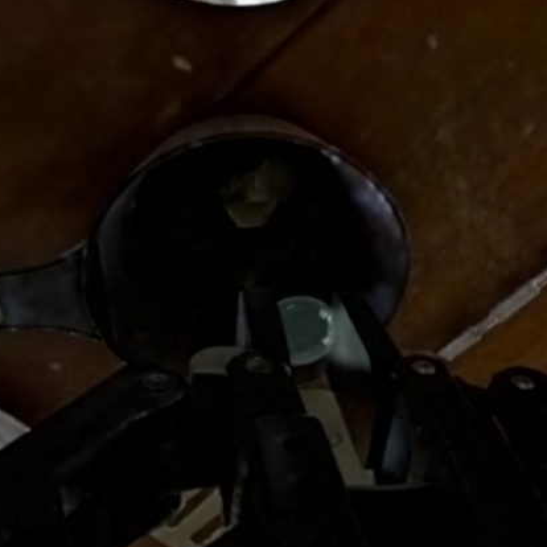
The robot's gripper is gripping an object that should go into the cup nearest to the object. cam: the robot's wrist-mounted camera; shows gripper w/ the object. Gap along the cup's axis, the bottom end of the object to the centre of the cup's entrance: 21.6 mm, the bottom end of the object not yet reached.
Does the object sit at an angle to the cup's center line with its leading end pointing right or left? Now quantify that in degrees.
left, 0.6 degrees
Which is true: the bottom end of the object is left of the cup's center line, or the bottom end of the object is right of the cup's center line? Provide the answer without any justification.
right
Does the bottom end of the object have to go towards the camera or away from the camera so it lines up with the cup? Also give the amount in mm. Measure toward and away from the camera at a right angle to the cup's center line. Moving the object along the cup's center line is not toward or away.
away, 1.3 mm
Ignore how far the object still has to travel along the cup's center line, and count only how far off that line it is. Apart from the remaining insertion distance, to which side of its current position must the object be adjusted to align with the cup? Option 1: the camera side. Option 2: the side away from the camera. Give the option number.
2
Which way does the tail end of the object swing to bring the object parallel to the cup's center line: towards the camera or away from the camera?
towards
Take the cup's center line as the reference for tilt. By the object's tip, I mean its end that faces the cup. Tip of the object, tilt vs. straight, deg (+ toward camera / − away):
3.9°
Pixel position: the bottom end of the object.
[296, 321]
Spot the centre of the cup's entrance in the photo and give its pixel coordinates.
[249, 283]
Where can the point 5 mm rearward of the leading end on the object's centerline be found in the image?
[299, 335]
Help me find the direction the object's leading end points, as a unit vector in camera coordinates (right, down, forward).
[0.00, -0.56, 0.83]
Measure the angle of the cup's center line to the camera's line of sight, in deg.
32.9 degrees
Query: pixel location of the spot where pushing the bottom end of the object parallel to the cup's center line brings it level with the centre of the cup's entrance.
[288, 274]
